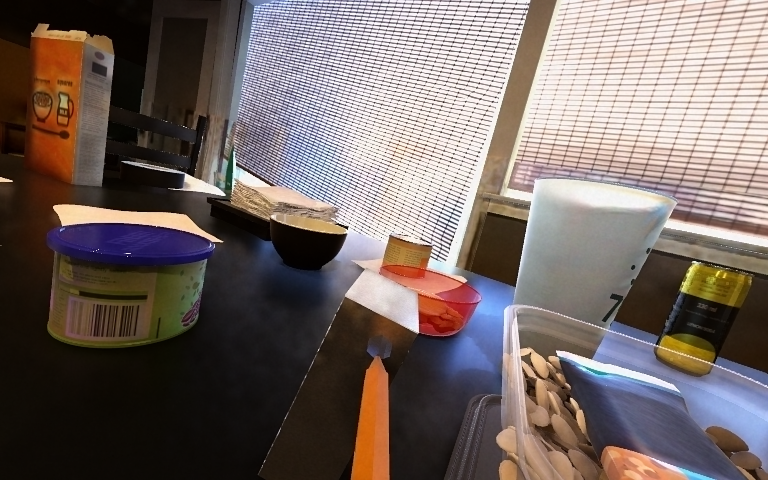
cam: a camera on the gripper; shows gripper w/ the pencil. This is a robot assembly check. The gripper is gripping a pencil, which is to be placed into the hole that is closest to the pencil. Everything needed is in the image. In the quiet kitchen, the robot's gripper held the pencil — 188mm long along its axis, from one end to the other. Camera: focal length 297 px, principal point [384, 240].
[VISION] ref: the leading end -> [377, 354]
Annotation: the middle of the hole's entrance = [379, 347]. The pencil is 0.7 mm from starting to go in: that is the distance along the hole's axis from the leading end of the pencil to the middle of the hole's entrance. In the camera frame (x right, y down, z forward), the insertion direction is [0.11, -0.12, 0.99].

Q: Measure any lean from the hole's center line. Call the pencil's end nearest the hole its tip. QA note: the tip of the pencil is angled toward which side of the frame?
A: Left
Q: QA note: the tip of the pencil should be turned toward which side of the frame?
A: Right
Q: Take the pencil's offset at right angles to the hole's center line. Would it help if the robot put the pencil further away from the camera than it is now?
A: No
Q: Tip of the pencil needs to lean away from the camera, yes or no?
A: No
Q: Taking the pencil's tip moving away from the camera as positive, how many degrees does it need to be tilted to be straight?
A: -5°
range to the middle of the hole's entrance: 11.7 cm
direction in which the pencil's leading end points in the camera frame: [0.01, -0.07, 1.00]
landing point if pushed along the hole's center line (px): [377, 353]
